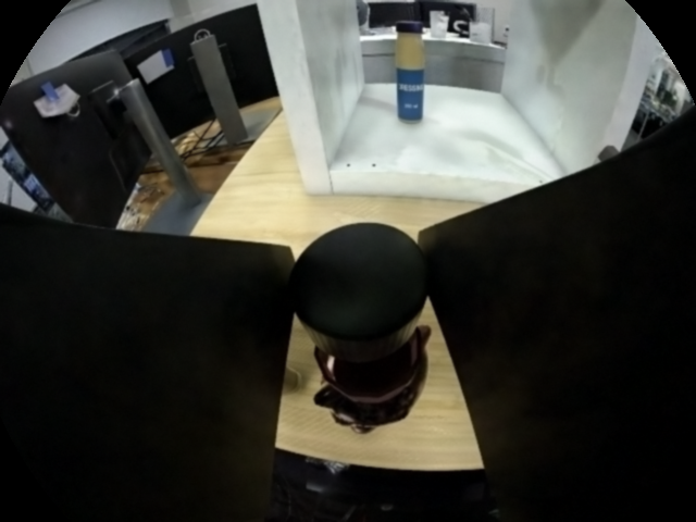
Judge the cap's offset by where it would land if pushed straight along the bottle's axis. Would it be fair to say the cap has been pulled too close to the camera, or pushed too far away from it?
pushed
